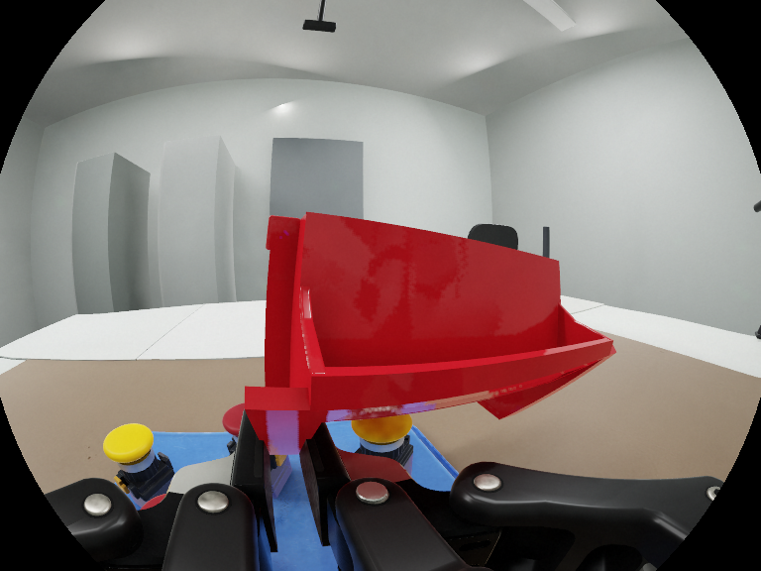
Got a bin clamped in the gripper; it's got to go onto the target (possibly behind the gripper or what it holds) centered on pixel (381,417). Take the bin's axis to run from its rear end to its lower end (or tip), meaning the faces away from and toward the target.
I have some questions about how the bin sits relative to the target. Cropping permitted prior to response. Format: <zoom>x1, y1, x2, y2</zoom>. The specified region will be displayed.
<zoom>250, 190, 590, 530</zoom>
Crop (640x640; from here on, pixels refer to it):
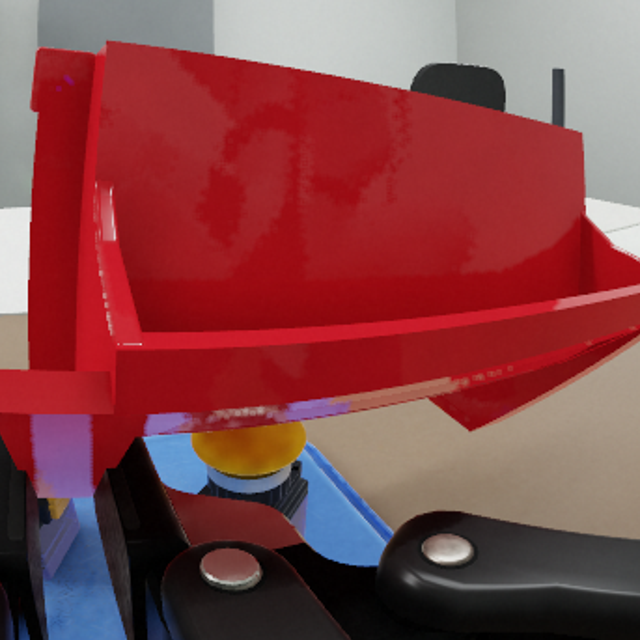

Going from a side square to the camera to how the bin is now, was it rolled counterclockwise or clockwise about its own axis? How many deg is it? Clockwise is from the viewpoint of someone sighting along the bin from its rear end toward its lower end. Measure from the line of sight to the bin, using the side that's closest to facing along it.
counterclockwise, 20°

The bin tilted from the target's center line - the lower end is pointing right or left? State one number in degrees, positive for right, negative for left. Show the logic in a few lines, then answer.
Lower end at (214, 331)
50 mm back along its center line: (233, 174)
If it were straight, that would be at (210, 173)
The difference has a component of 23.1 px right
At about 3.42 px/mm, that's 23.1 / 3.42 = 6.8 mm
Its rear end leans asin(6.8 / 50) = 8° that way, so its lower end points left
=> -8
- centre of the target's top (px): (248, 427)
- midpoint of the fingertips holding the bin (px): (62, 459)
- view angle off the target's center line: 54°
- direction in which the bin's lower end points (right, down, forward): [-0.13, 0.98, 0.13]
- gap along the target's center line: 37.5 mm
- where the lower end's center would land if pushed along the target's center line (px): (218, 427)
